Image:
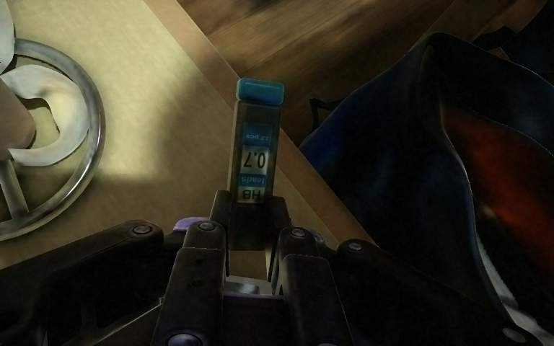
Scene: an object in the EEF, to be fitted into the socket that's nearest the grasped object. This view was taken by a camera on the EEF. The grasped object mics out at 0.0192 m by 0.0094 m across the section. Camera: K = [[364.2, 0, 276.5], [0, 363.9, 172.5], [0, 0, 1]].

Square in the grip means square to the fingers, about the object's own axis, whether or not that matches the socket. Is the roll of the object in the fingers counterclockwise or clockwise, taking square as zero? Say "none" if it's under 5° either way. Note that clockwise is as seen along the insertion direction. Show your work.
Across its leading end, its midline runs from (222, 248) to (264, 248)
Square in the fingers, that would run from (222, 246) to (264, 249)
So it's rolled about 12° counterclockwise
So: Counterclockwise

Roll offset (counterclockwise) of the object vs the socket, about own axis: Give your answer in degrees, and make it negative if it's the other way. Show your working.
Across its leading end, its midline runs from (222, 248) to (264, 248)
Matched to the socket, that would run from (222, 246) to (264, 249)
So it's rolled about 11° counterclockwise
So: 11

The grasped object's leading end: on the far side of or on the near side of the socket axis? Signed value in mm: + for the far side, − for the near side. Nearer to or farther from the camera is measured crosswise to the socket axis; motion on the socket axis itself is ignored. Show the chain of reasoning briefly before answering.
Leading end at (243, 248), socket at (235, 288)
Gap along the axis ≈ 19.6 mm
Pushed straight in, it lands at (235, 288)
Its miss has a component of 0.0 px to the near side
Scale that way ≈ 0.96 px/mm
Offset = 0.0 / 0.96 = 0.0 mm
So: 0.0

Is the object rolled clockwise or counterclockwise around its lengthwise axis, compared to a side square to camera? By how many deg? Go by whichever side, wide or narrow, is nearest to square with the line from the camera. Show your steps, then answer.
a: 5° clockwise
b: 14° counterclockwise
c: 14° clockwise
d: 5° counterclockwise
Across its leading end, its midline runs from (222, 248) to (264, 248)
Square to the camera, that would run from (222, 246) to (264, 249)
So it's rolled about 14° counterclockwise
So: b

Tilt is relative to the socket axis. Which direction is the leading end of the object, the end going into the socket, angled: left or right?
right

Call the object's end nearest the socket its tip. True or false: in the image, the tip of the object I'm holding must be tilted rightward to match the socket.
False

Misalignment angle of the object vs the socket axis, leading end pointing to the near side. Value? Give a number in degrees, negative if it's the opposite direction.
-2

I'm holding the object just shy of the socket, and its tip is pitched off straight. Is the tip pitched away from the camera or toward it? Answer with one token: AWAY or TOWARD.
AWAY

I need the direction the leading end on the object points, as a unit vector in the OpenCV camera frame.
[-0.11, 0.98, 0.15]
